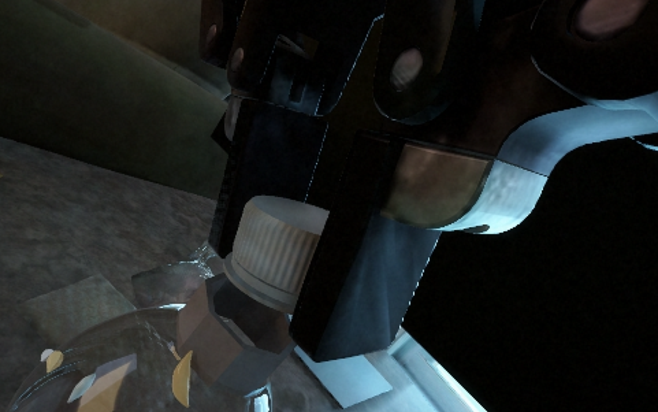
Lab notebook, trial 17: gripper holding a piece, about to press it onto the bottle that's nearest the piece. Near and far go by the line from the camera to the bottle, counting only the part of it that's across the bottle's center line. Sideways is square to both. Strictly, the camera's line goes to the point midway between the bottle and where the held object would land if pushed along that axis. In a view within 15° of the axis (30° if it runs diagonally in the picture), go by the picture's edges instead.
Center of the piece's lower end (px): x=290, y=282
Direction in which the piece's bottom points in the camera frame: [-0.29, 0.92, 0.25]
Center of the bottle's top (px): x=252, y=311
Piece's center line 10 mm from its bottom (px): x=304, y=241
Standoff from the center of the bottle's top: 8.2 mm

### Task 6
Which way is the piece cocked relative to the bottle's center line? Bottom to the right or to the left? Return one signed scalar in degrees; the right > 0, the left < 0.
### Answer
20

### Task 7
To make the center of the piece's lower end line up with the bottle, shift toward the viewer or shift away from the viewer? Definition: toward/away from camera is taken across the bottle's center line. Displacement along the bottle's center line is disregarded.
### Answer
Toward
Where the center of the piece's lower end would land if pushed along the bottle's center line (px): x=268, y=307
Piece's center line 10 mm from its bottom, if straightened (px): x=318, y=249
